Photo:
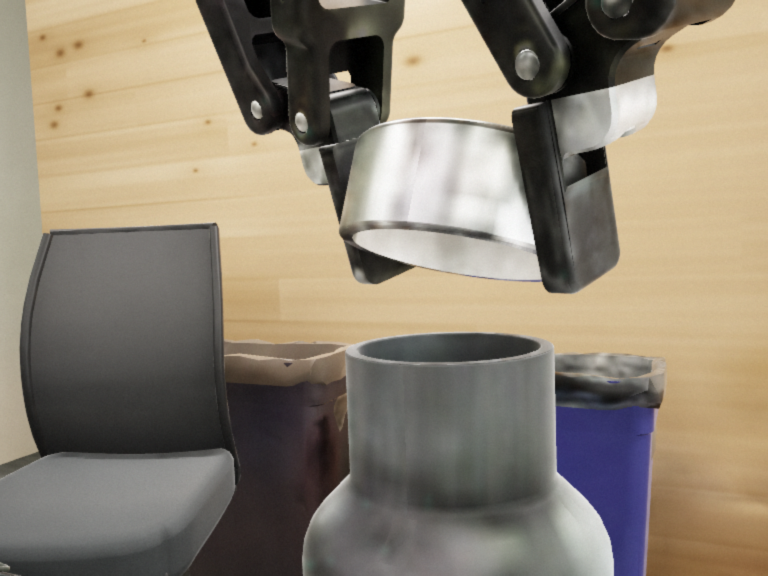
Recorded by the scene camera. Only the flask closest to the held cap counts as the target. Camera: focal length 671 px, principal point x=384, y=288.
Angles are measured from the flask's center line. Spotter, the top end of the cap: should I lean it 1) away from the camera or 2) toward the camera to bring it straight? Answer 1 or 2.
2
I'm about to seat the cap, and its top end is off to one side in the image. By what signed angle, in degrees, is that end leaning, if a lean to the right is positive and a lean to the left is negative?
12°
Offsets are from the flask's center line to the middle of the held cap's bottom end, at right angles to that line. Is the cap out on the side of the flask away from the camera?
Yes
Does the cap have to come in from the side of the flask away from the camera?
Yes
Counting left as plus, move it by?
2.5 mm
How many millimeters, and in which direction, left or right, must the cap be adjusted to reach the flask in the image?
2.5 mm, left
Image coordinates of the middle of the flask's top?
x=448, y=345
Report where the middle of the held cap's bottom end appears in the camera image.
x=455, y=257
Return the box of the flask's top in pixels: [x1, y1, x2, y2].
[345, 331, 554, 364]
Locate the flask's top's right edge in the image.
x=554, y=343
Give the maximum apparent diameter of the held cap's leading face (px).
243 px
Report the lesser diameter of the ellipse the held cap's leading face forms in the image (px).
43 px
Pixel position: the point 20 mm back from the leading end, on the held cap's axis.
x=469, y=175
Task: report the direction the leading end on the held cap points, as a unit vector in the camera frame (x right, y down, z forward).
[-0.18, 0.98, -0.11]
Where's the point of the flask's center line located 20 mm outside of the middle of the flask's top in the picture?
x=445, y=260
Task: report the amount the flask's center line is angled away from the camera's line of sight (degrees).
81°
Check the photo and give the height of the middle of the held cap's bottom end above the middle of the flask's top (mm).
20.5 mm
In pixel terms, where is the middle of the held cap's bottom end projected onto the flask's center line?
x=445, y=257
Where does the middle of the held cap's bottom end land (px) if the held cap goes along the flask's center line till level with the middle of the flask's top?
x=458, y=343
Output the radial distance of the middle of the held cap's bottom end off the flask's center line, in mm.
3.5 mm
